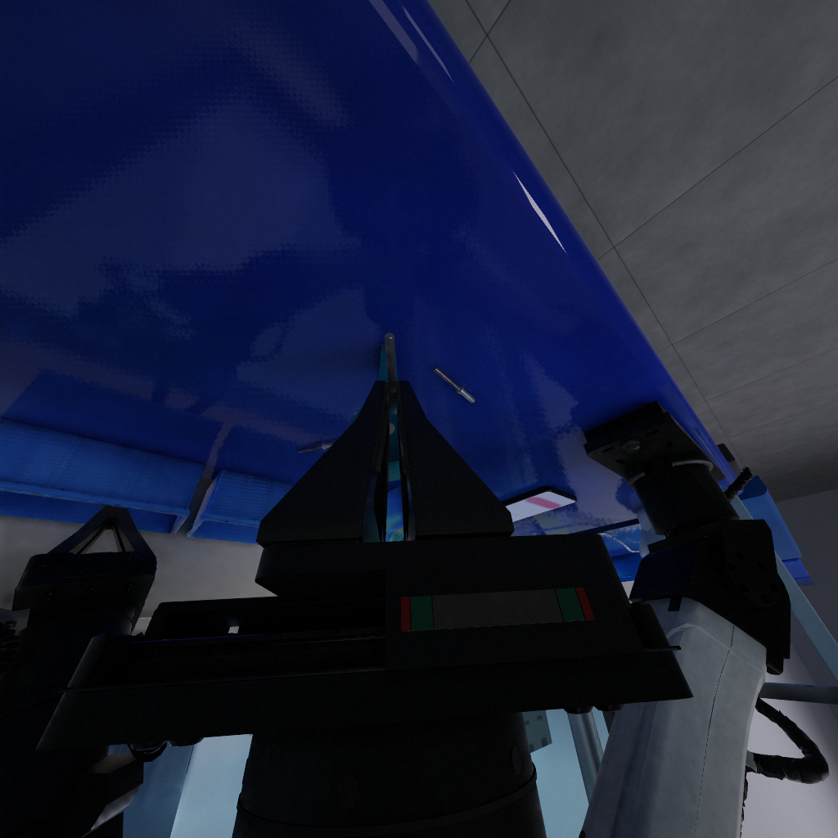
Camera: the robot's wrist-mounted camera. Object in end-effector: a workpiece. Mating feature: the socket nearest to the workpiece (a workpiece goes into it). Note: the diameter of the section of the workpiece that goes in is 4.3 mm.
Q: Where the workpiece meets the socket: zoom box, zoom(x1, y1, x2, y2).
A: zoom(360, 360, 470, 470)
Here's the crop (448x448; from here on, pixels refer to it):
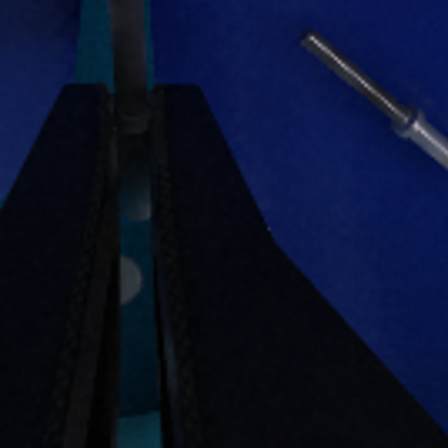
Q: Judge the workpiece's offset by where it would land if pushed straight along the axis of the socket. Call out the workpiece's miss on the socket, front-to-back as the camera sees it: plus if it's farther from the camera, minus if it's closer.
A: -0.9 mm
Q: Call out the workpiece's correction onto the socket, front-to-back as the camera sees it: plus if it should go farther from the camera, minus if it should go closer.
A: +0.9 mm
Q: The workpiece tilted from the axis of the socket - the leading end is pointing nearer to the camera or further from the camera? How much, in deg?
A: 4° further
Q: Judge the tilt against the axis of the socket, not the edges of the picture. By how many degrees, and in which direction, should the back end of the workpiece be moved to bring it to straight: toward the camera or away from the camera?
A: 4°, away from the camera
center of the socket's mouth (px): [111, 279]
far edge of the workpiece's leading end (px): [137, 196]
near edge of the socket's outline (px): [112, 304]
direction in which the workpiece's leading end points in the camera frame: [-0.04, 0.51, 0.86]
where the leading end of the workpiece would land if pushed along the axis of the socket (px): [140, 284]
